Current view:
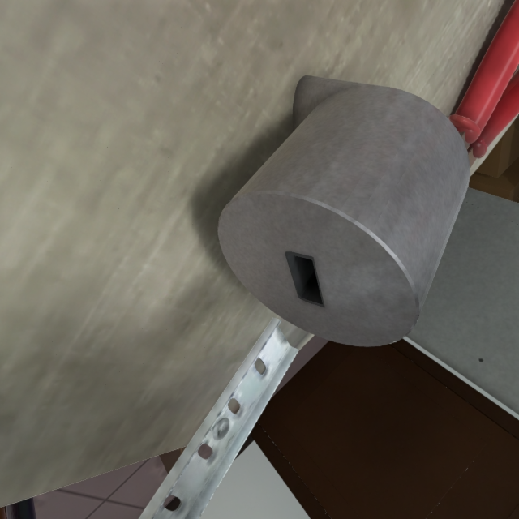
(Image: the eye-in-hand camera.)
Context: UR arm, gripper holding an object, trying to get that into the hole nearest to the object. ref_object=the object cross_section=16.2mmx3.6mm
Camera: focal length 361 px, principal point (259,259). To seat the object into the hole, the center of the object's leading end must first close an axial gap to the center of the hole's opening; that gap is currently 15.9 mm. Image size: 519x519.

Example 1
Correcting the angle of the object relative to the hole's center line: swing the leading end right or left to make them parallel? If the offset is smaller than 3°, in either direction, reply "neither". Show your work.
Leading end at (285,334)
50 mm back along its center line: (180,501)
If it were straight, that would be at (183,504)
The difference has a component of 3.4 px left
At about 4.31 px/mm, that's 3.4 / 4.31 = 0.8 mm
Its back end leans asin(0.8 / 50) = 1° that way, so its leading end points right
Answer: neither
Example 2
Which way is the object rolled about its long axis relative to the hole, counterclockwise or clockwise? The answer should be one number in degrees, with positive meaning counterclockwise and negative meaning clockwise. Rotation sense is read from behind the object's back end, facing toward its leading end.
8
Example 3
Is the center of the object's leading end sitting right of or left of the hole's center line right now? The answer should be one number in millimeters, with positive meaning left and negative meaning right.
-3.5
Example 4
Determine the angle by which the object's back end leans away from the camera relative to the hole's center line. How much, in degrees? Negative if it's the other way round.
2
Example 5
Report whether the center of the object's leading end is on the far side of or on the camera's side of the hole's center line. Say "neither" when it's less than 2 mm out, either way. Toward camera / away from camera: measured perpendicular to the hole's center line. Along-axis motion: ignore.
far side
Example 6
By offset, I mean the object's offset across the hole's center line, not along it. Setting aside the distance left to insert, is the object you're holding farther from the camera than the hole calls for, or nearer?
Farther
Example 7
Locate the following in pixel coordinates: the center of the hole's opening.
(305,280)
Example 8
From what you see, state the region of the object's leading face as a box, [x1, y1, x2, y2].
[271, 316, 299, 350]
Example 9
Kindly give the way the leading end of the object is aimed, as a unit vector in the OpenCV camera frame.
[0.54, -0.70, 0.47]
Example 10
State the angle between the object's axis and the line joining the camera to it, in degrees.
69°
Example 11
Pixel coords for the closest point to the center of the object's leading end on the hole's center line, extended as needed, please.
(280,319)
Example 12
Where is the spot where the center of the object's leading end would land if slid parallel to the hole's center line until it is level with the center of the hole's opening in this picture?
(309,295)
